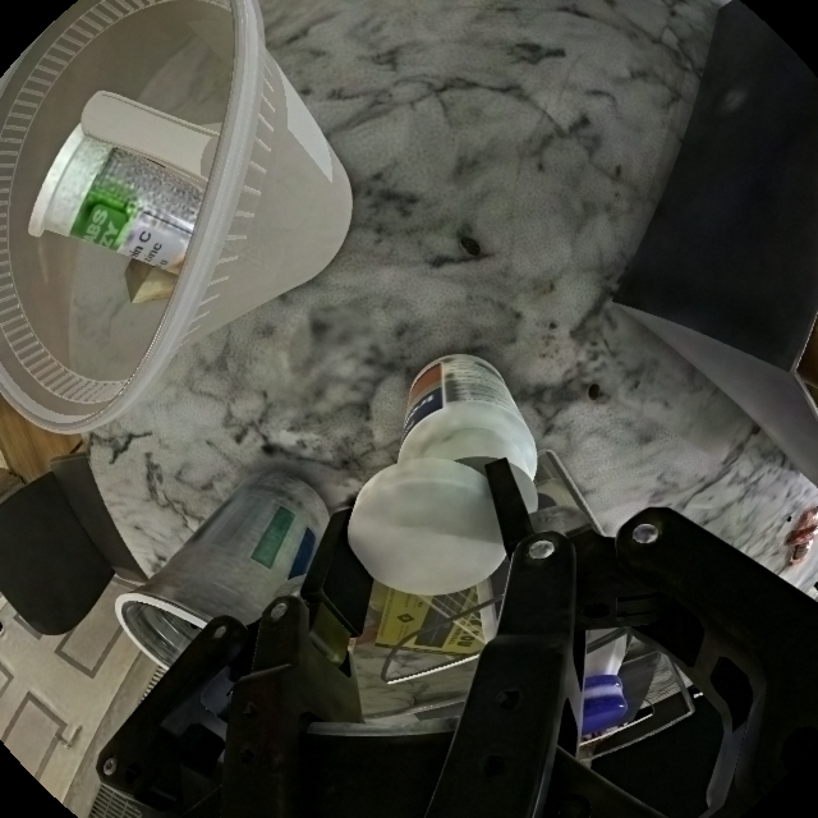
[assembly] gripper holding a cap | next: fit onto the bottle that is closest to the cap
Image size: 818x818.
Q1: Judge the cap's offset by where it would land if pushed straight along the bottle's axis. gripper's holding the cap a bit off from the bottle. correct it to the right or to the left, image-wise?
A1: to the right
